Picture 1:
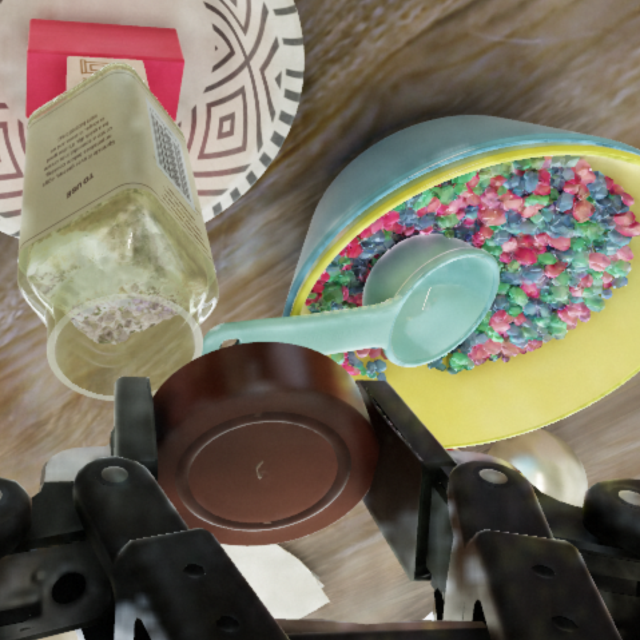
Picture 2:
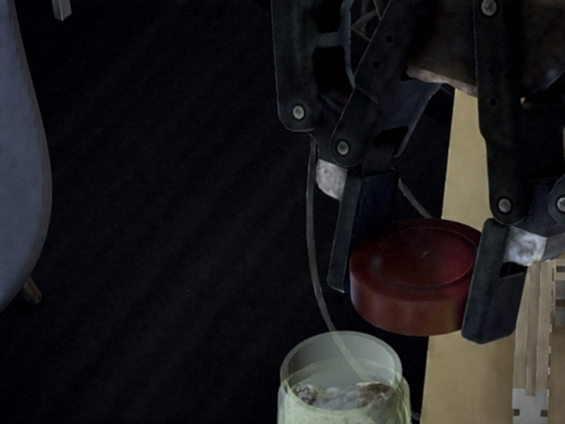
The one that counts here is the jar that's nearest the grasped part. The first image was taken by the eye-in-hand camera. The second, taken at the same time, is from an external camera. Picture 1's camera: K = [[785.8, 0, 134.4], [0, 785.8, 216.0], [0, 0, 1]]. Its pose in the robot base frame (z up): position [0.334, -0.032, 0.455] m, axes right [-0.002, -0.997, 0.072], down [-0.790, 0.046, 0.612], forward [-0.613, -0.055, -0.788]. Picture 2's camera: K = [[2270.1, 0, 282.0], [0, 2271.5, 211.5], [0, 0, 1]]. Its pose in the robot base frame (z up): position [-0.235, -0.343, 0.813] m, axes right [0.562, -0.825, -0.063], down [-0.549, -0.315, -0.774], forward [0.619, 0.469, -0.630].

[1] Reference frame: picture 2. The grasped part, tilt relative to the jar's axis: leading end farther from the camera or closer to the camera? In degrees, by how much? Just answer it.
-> Closer, 6 degrees

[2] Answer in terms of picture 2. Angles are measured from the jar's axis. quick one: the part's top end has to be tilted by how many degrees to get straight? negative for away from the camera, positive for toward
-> +6°

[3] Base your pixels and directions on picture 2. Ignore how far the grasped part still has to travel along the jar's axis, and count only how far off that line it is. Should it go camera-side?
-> No.

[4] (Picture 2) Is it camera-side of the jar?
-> Yes.

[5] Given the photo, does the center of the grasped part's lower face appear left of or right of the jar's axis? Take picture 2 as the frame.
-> Right

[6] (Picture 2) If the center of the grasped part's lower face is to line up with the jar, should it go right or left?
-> Left
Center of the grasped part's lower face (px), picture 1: (252, 425)
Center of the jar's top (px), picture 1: (125, 350)
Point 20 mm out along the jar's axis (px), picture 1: (130, 416)
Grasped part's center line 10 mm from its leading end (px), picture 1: (260, 464)
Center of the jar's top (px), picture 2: (340, 372)
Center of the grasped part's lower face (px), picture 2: (424, 292)
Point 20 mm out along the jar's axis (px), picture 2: (337, 324)
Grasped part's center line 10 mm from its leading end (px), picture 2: (424, 265)
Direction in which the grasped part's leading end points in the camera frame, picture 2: [0.05, 0.83, 0.55]
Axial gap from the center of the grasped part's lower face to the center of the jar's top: 34 mm
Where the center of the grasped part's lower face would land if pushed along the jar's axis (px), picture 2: (427, 373)
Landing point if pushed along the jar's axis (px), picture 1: (225, 307)

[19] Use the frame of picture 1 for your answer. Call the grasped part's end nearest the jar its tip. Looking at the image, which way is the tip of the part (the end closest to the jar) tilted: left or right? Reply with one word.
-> right

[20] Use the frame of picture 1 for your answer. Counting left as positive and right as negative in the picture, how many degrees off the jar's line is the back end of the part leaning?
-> 2°

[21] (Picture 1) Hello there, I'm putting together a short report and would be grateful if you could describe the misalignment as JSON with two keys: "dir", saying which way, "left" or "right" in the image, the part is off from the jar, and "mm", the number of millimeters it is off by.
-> {"dir": "right", "mm": 25}

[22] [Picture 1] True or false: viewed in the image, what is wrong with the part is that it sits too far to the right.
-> True
